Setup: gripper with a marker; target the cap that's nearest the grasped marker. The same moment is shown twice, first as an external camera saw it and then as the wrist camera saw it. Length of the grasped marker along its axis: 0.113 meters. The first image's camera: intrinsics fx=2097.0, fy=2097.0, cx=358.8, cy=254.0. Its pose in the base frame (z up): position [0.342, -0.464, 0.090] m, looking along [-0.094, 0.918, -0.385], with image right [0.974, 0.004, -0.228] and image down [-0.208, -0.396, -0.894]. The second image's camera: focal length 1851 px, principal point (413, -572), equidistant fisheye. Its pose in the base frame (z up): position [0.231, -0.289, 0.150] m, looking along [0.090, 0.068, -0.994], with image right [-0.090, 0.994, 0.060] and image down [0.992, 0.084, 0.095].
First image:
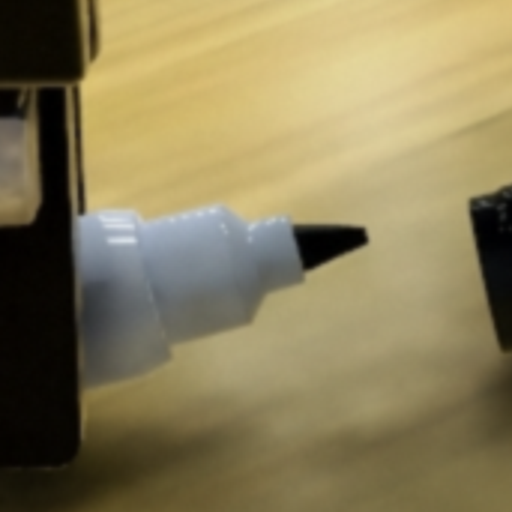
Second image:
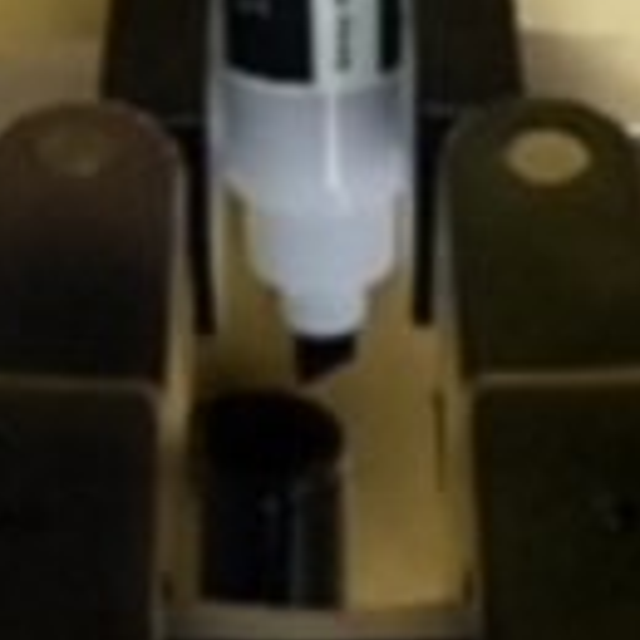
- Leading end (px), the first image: (366, 232)
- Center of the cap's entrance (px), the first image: (484, 277)
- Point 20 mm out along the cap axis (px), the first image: (277, 322)
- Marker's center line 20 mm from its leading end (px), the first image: (162, 285)
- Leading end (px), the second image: (316, 380)
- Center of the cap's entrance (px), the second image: (263, 432)
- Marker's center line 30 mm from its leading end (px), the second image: (305, 74)
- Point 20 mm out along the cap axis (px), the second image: (273, 251)
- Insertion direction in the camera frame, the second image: [-0.08, 0.99, 0.09]
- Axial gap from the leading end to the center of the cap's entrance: 10.1 mm
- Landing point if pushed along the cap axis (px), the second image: (309, 469)
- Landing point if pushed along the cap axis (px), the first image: (470, 209)
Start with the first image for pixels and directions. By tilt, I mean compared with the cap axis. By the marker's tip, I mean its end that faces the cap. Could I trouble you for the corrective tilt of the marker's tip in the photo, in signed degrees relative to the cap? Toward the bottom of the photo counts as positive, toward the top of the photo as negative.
+2°
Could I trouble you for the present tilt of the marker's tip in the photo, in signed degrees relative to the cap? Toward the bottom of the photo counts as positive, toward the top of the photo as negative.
-2°
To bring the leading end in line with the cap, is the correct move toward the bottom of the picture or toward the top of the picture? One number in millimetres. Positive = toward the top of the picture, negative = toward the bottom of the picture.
-6.5
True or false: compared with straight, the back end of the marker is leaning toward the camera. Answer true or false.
true
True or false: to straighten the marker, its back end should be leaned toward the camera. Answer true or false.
false
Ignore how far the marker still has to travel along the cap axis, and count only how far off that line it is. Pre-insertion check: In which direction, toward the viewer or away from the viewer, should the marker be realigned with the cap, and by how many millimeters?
Toward the viewer, 1.7 mm
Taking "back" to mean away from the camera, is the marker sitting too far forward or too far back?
too far back
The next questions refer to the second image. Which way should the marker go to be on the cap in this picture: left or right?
left
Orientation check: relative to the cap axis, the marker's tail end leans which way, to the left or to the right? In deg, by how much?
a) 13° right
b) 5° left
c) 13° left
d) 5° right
b
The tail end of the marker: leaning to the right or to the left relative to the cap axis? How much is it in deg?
Left, 5°
